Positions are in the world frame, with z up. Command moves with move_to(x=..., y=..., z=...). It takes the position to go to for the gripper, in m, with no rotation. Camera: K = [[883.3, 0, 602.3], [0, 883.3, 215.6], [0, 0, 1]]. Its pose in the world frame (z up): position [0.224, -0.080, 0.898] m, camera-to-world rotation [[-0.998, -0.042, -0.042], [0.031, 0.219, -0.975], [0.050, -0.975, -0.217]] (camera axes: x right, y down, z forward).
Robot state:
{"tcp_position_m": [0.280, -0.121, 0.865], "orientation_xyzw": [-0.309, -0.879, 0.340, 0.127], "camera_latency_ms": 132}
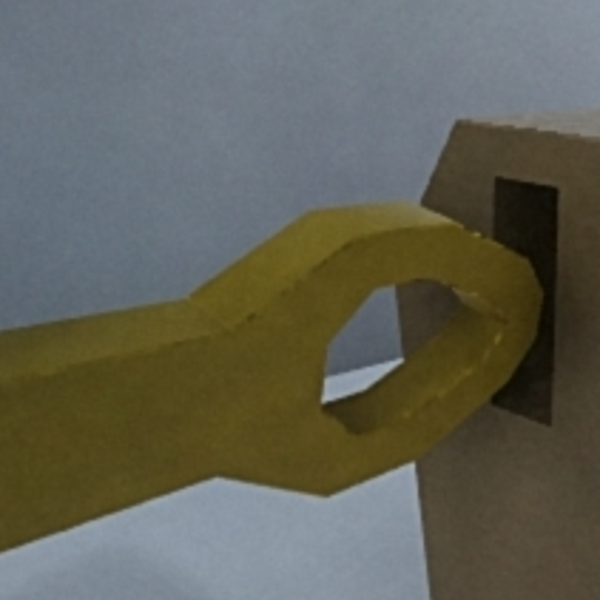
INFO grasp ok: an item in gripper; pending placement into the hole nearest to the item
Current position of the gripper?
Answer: [0.280, -0.121, 0.865]

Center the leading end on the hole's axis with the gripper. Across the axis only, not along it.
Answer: move_to(x=0.280, y=-0.121, z=0.865)

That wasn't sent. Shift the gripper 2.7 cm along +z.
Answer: move_to(x=0.280, y=-0.121, z=0.892)
